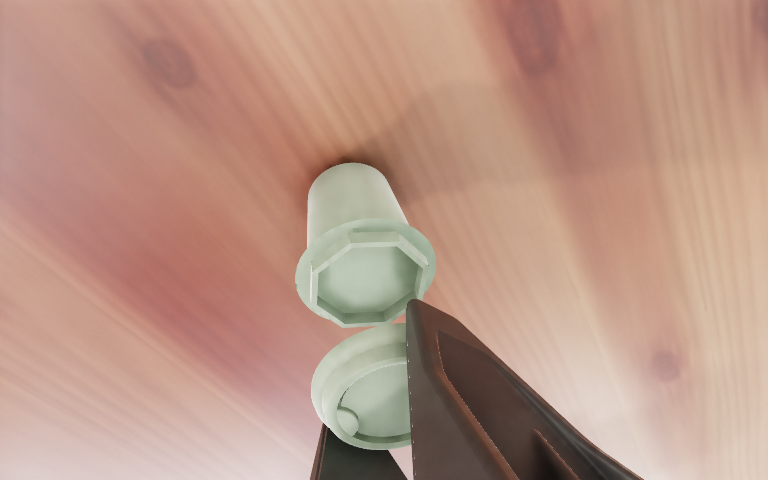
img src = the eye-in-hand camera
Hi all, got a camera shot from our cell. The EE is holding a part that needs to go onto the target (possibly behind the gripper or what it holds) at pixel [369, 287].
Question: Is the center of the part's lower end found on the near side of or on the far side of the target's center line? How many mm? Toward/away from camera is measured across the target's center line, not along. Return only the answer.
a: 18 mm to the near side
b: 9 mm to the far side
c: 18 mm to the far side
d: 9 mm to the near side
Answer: b

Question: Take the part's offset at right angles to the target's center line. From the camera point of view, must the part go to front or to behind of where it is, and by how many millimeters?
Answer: To front, 9 mm

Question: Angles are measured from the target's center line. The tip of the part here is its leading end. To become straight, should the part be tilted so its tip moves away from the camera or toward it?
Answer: It should be tilted so its tip moves toward the camera.

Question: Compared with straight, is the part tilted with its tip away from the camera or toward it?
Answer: It's tilted with its tip away from the camera.
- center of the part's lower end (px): [390, 381]
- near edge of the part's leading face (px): [378, 325]
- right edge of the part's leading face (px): [468, 362]
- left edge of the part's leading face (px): [312, 400]
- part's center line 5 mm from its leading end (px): [395, 398]
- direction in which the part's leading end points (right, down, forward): [-0.17, -0.58, 0.80]
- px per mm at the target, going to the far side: 2.9
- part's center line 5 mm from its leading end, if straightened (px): [395, 399]
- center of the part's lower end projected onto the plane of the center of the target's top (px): [374, 310]
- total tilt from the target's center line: 4°
